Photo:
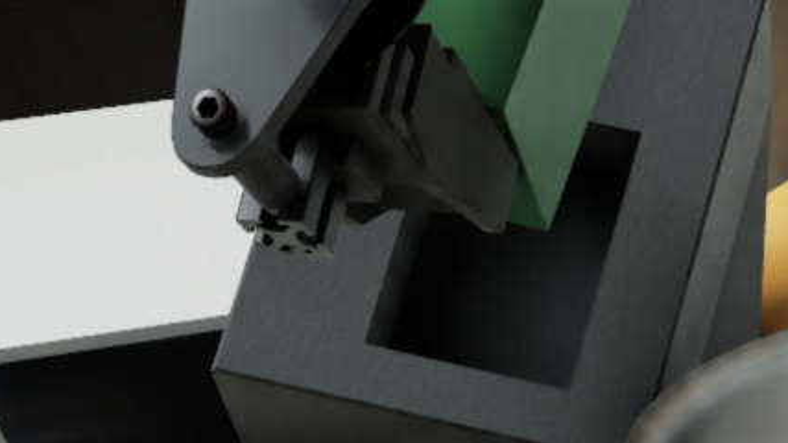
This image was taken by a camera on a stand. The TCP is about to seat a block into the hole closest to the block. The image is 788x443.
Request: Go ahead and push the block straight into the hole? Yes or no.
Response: No. Tilt the block's back end 5° to the right and 2° toward the viewer, pivoting on its leading end. Roll it 3° anticlockwise, as seen from its back end. Shift the block 4 mm to the left and 10 mm toward the viewer. Then push it straight in.

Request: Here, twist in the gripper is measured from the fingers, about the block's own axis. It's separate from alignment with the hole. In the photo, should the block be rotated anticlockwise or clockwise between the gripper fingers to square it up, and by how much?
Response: It should be rotated 7° anticlockwise between the fingers.

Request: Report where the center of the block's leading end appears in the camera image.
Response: [503, 94]

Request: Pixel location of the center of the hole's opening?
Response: [503, 237]

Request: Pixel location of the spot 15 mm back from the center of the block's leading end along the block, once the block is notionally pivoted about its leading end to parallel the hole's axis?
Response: [494, 47]
